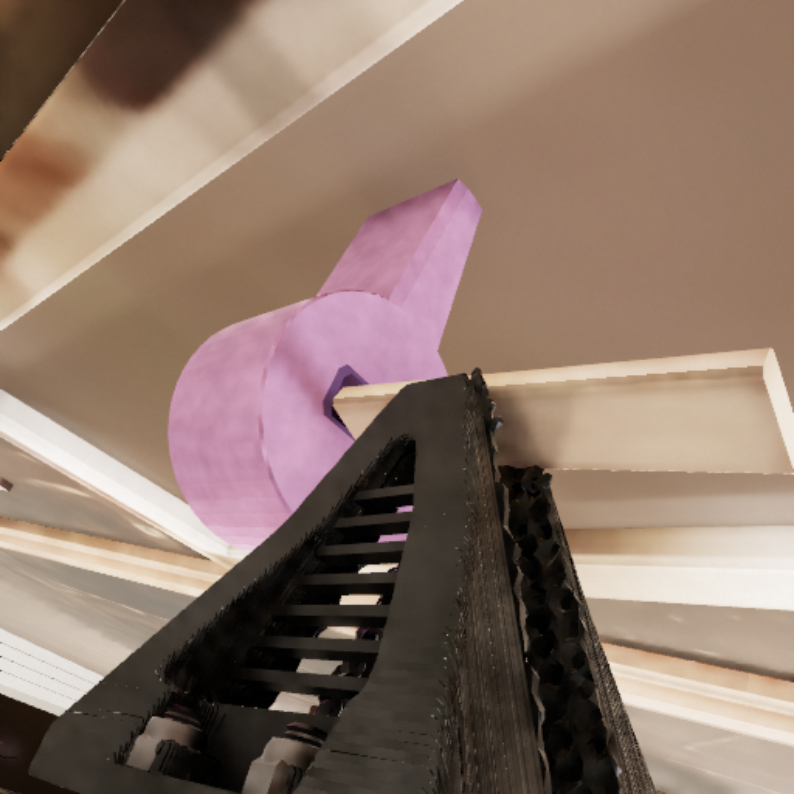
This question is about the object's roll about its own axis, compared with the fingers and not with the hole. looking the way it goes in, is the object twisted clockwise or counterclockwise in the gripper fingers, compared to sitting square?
clockwise
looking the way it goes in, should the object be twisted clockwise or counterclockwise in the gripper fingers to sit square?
counterclockwise
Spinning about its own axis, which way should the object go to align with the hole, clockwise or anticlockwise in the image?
It should go anticlockwise.
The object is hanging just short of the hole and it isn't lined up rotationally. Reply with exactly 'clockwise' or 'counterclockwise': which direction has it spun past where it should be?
clockwise
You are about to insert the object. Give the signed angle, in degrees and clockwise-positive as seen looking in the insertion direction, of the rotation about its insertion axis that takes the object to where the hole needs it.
-15°
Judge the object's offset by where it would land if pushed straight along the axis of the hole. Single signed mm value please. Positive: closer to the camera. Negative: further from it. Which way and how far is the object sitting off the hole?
11
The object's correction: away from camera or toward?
Away from the camera.
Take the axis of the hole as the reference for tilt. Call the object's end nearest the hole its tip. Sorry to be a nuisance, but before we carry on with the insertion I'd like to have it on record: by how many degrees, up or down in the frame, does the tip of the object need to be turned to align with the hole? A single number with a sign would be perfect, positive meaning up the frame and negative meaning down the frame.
-4°
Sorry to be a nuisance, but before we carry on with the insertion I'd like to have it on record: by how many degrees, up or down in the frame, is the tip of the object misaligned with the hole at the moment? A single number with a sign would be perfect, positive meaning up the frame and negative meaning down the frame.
+4°
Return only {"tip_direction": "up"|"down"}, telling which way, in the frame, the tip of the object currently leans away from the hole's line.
{"tip_direction": "up"}
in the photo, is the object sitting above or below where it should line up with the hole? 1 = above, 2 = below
2
